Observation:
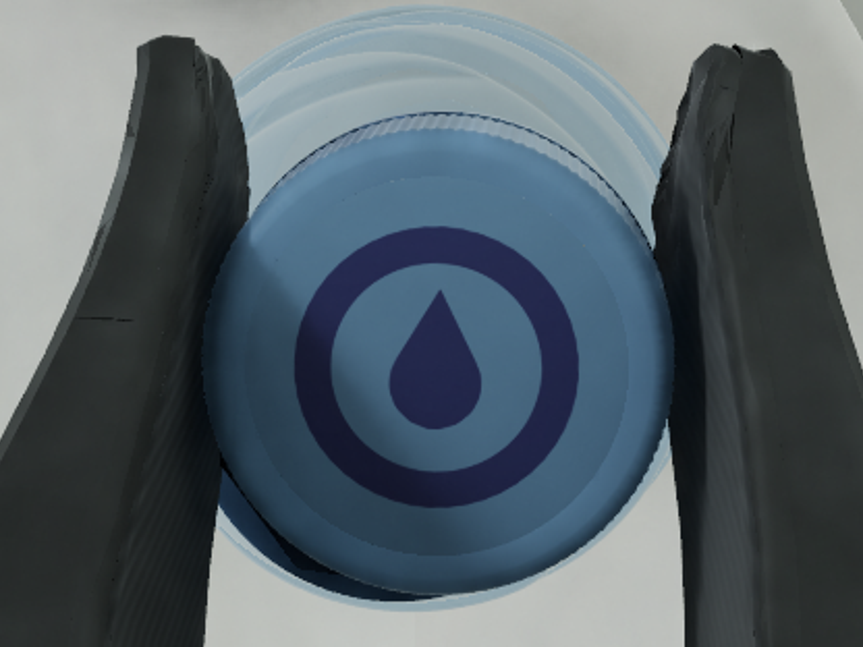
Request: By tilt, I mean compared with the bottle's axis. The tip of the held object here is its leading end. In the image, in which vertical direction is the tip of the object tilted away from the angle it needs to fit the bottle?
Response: Up

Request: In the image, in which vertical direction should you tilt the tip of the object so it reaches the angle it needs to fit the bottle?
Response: Down

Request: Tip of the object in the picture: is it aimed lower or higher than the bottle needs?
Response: higher

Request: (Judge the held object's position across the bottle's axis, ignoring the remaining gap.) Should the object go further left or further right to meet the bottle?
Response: left

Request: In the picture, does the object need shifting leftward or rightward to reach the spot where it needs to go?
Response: It needs shifting leftward.

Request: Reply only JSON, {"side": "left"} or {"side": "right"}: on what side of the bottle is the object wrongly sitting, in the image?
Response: {"side": "right"}

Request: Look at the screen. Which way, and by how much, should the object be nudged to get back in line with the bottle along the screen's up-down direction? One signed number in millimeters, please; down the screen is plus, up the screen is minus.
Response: +6.7 mm

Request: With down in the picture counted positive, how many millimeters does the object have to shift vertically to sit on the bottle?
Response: 6.7 mm
